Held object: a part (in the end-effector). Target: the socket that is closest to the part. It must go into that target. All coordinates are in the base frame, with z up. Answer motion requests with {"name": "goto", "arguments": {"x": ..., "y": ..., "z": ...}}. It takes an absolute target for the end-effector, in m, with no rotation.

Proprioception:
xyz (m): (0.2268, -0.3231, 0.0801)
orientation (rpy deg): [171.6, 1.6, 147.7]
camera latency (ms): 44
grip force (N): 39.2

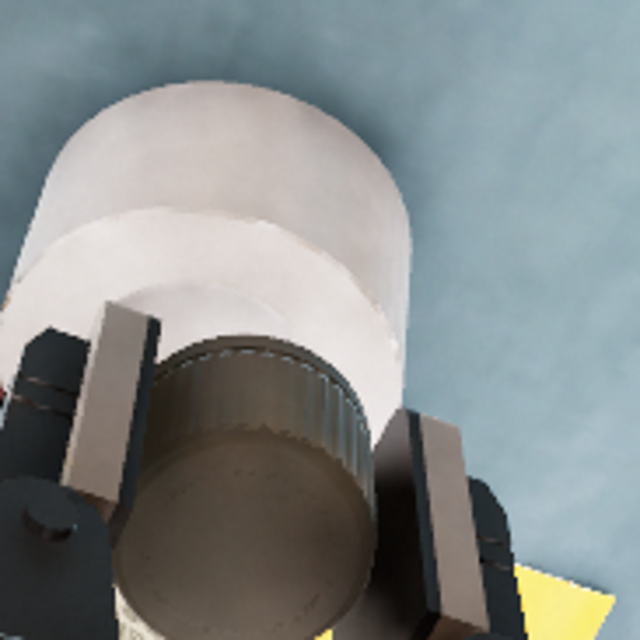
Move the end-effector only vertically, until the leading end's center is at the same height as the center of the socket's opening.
{"name": "goto", "arguments": {"x": 0.2268, "y": -0.3231, "z": 0.0490}}
